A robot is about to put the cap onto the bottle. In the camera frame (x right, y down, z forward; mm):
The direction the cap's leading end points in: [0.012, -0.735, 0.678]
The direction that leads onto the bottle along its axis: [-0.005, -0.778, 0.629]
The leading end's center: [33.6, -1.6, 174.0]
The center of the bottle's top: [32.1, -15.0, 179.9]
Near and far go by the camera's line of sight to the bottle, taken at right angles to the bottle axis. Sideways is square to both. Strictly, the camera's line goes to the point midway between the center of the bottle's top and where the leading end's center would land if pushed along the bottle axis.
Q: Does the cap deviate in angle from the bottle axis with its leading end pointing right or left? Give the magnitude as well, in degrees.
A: 0°
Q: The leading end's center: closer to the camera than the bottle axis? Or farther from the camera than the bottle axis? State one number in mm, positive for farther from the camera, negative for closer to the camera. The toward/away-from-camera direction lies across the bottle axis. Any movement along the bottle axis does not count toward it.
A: 4
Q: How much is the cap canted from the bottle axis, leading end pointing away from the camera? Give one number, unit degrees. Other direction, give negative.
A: 4
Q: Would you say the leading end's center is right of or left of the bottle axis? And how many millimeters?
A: 0 mm
